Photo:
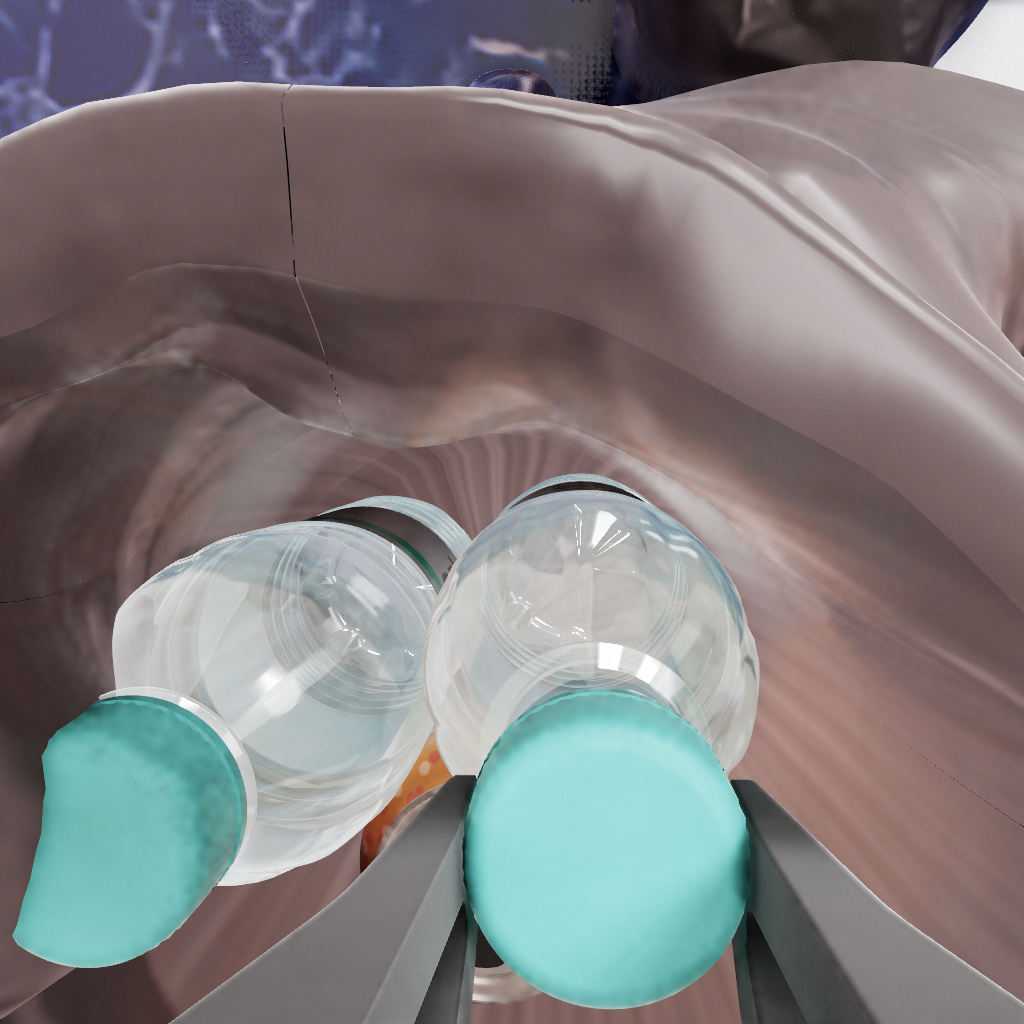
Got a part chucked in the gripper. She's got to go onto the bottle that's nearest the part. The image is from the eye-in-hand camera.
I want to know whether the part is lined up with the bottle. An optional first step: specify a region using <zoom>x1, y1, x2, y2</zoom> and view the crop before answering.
<zoom>280, 474, 830, 1024</zoom>
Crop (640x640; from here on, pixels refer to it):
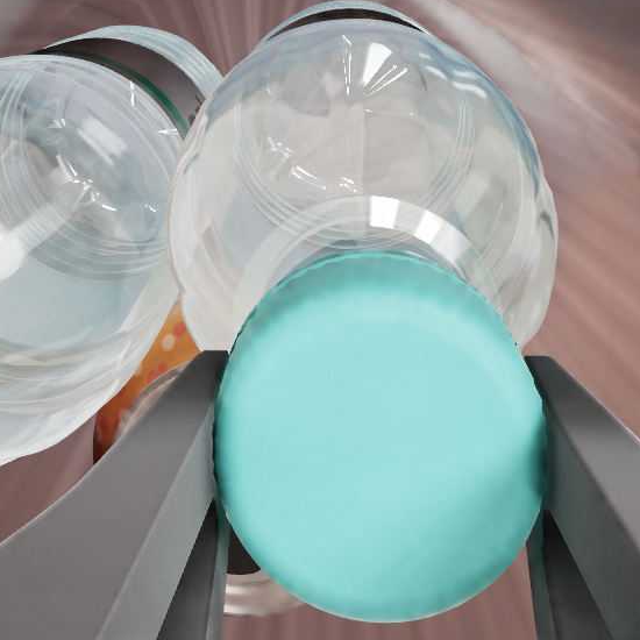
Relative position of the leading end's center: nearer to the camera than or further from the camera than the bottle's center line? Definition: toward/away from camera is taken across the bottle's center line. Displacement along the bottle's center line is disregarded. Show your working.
Leading end at (374, 399), bottle at (366, 330)
Gap along the axis ≈ 15.2 mm
Pushed straight on, it lands at (369, 347)
Its miss has a component of 16.6 px further from the camera
Scale that way ≈ 8.29 px/mm
Offset = 16.6 / 8.29 = 2.0 mm
=> Further
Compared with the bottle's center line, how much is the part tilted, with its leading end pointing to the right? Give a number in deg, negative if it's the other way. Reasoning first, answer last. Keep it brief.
Leading end at (374, 399)
10 mm back along its center line: (377, 434)
If it were straight, that would be at (378, 443)
The difference has a component of 0.2 px to the left
At about 10.62 px/mm, that's 0.2 / 10.62 = 0.0 mm
Its tail end leans asin(0.0 / 10) = 0° that way
=> 0
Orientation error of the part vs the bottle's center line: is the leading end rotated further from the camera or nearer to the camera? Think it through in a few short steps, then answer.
Leading end at (374, 399)
10 mm back along its center line: (377, 434)
If it were straight, that would be at (378, 443)
The difference has a component of 8.8 px nearer to the camera
At about 10.27 px/mm, that's 8.8 / 10.27 = 0.9 mm
Its tail end leans asin(0.9 / 10) = 5° that way, so its leading end points further from the camera
=> Further
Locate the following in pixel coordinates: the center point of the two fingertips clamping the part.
(374, 399)
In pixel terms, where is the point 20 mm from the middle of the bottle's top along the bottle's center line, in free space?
(372, 400)
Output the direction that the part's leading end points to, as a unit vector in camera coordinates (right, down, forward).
[0.07, 0.01, 1.00]
